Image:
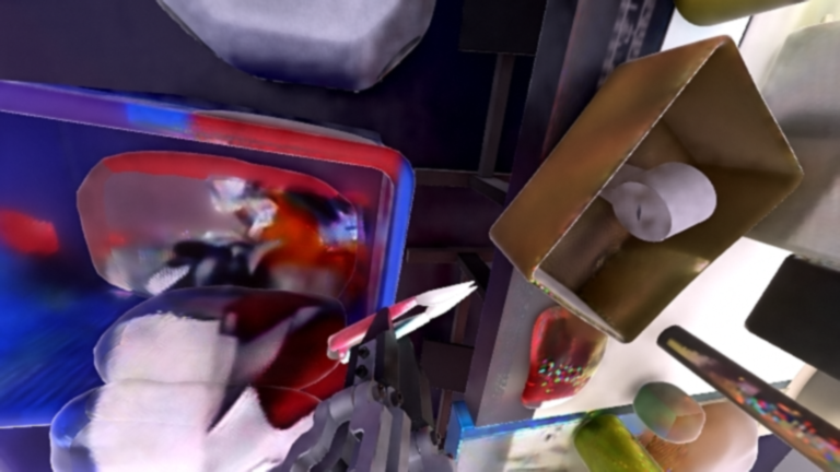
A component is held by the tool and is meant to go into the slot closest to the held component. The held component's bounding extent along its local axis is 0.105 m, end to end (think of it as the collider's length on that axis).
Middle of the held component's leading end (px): (475, 284)
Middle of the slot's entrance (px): (638, 212)
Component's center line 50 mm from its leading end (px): (402, 319)
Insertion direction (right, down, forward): [0.91, -0.42, 0.02]
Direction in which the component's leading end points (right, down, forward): [0.87, -0.46, -0.15]
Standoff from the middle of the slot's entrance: 109 mm
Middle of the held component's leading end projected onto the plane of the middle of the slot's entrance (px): (639, 207)

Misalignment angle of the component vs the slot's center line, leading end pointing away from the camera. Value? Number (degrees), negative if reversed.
-10

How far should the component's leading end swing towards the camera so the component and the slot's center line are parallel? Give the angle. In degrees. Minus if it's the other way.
-10

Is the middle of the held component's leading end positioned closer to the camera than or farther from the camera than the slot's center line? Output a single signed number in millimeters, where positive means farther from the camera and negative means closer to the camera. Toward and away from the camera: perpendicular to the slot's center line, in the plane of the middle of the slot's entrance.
-3

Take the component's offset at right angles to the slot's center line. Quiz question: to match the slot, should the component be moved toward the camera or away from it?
Away from it

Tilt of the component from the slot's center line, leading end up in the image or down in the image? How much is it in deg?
0°
